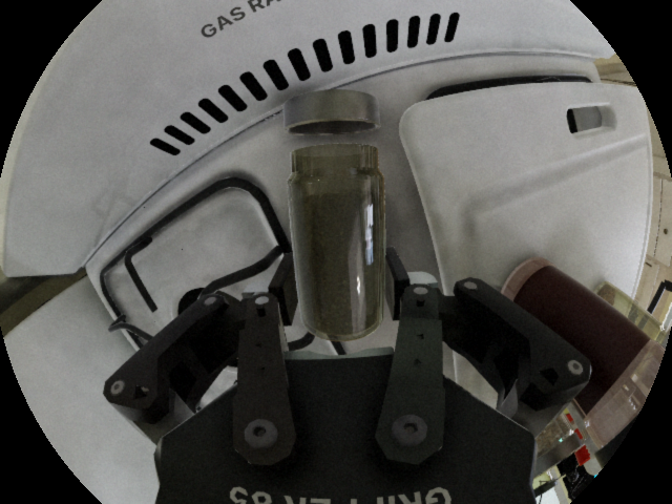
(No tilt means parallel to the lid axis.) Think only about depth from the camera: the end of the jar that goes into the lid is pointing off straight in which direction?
Away from the camera
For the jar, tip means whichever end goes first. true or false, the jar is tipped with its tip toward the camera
false
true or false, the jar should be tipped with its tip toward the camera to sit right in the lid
true
